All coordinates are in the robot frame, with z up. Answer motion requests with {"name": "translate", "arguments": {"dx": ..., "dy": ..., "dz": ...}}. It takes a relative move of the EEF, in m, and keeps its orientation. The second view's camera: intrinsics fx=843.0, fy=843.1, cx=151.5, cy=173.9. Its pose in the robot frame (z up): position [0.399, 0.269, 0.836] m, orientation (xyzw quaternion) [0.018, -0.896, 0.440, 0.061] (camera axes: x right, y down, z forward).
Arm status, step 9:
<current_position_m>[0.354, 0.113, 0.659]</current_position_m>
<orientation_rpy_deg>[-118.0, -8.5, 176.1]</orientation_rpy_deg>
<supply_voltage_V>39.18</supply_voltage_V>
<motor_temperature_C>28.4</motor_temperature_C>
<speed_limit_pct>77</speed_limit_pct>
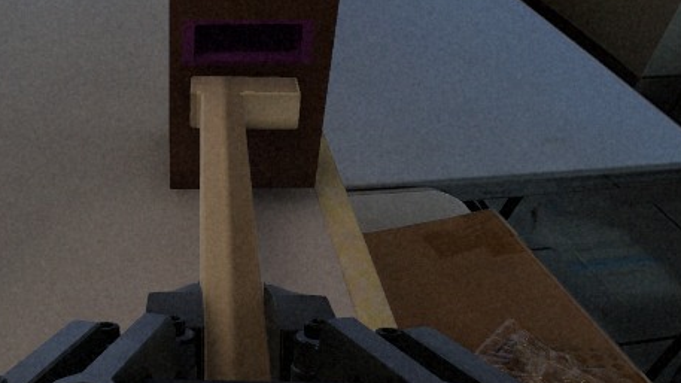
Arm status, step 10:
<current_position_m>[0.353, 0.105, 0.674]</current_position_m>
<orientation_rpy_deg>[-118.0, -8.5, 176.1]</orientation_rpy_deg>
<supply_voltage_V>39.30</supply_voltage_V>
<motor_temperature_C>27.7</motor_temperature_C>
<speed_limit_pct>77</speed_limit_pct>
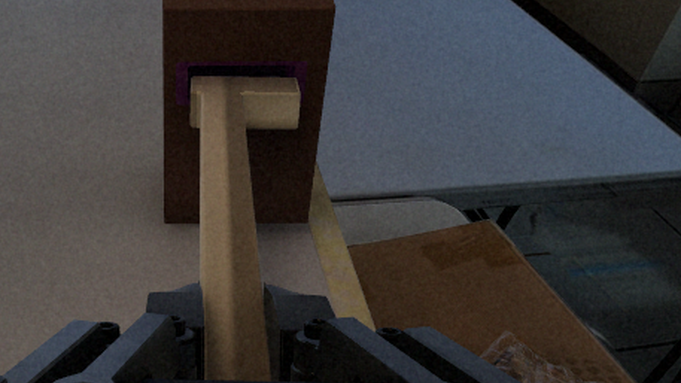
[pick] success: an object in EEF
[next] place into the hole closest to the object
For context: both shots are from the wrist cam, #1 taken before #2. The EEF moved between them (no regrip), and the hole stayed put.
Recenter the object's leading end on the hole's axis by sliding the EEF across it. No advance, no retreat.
{"name": "translate", "arguments": {"dx": 0.001, "dy": 0.000, "dz": 0.003}}
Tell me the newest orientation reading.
[-118.0, -8.5, 176.1]
